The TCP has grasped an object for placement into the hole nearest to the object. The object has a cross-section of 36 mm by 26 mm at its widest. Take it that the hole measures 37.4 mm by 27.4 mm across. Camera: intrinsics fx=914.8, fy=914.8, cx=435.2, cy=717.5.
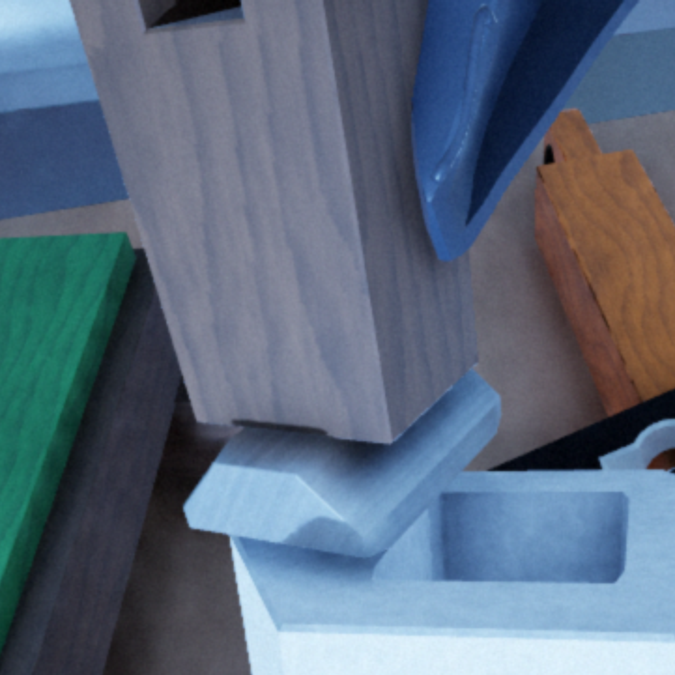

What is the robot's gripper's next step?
Tilt the object's tail end 3.9° to the right and 13.9° away from the viewer, pivoting on its leading end. Turn it 16.4° anticlockwise, as seen from its tail end. Move the object 19.0 mm to the right and 5.7 mm toward the viewer. Then slide it straight in.

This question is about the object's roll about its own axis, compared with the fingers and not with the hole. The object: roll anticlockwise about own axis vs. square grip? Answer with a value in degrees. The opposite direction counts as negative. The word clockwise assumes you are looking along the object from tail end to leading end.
-13.4

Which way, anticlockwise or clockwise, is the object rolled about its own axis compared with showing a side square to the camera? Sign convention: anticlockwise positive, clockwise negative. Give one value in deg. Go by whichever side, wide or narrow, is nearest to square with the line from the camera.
-35.4
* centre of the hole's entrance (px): [512, 530]
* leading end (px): [355, 475]
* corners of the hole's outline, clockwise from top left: [433, 492], [629, 491], [624, 583], [364, 579]
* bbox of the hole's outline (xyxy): [364, 491, 629, 583]
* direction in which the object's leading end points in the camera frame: [0.12, 0.74, 0.66]
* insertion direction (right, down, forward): [0.05, 0.88, 0.46]
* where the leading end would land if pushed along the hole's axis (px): [360, 526]
